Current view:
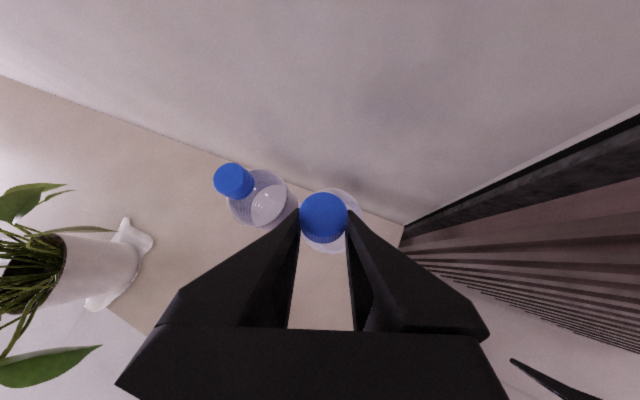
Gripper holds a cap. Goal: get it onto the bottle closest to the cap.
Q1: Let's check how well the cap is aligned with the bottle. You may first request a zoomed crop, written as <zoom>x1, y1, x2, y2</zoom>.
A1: <zoom>250, 180, 360, 290</zoom>
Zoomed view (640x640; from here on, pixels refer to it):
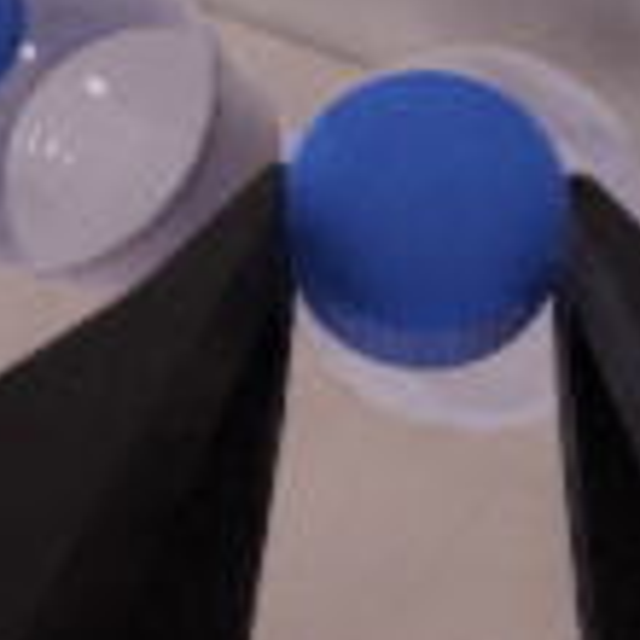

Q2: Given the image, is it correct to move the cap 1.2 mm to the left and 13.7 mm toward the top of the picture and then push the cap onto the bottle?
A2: No. Swing the cap's top 7° to the left and 12° toward the bottom of the picture, pivoting on its bottom. Then make that move, and guide it straight on.
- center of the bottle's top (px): x=431, y=157
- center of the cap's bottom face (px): x=424, y=237
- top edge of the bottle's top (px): x=430, y=62
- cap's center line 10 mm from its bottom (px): x=426, y=200
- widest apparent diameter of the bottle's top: 198 px
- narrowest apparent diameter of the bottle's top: 189 px
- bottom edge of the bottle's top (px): x=432, y=256
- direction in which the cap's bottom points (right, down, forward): [0.00, 0.47, 0.88]

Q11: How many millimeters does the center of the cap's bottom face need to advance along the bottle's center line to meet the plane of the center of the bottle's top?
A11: Hard to tell at this size: probably 16 to 31 mm. A closer look would help.
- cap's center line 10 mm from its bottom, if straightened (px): x=413, y=220
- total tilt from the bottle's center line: 14°
